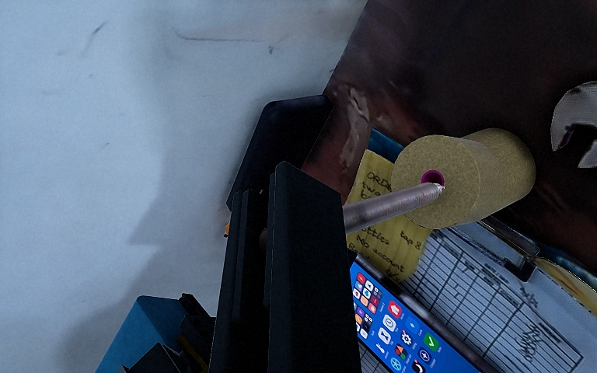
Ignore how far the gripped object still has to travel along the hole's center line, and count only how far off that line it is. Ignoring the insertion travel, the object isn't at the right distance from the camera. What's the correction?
Move it farther from the camera.
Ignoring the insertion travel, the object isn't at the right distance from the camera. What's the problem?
It's too close to the camera.
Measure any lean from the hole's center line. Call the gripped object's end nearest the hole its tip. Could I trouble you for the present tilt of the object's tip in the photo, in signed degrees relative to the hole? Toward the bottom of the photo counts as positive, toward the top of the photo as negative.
-6°
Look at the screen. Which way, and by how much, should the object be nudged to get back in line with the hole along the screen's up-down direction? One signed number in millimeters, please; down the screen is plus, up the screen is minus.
-3 mm
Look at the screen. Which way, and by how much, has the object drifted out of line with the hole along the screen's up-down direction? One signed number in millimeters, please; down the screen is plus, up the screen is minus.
+3 mm
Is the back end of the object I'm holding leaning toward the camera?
Yes.
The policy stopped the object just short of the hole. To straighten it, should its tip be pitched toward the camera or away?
Its tip should be pitched toward the camera.
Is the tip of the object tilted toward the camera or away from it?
away
